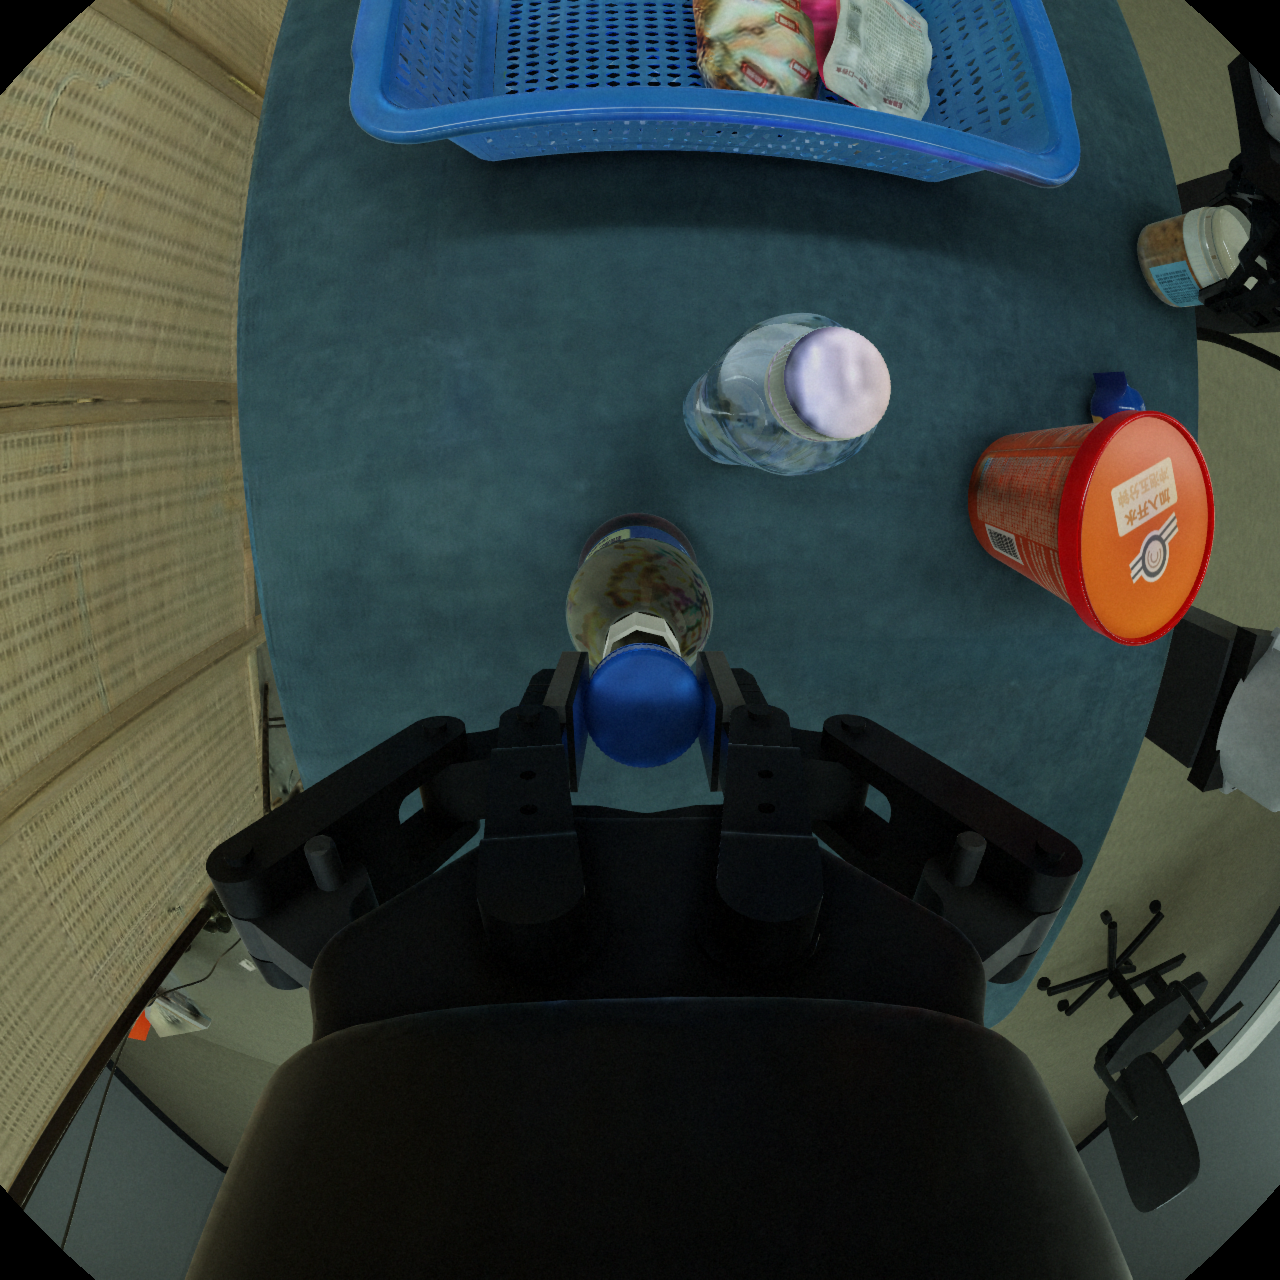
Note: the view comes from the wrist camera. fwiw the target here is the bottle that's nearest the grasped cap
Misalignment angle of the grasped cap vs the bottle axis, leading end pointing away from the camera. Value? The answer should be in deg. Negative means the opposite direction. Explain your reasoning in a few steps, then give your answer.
If it were straight, the grasped cap would be seen about 25° from end-on
It's seen about 8° from end-on
Its back end leans 25 - 8 = 17° towards the camera, so its leading end points away from the camera
Final answer: 17

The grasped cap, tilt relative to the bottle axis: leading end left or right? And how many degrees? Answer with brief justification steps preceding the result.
Leading end at x=642, y=699
10 mm back along its center line: x=643, y=705
If it were straight, that would be at x=643, y=715
The difference has a component of 0.6 px right
At about 3.95 px/mm, that's 0.6 / 3.95 = 0.2 mm
Its back end leans asin(0.2 / 10) = 1° that way, so its leading end points left
Final answer: 1° left
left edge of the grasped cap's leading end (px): x=586, y=701
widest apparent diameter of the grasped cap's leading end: 113 px
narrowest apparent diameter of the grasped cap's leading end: 111 px
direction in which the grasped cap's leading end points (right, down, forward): [-0.02, -0.04, 1.00]
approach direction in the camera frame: [-0.01, -0.32, 0.95]
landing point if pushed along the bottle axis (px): x=641, y=663
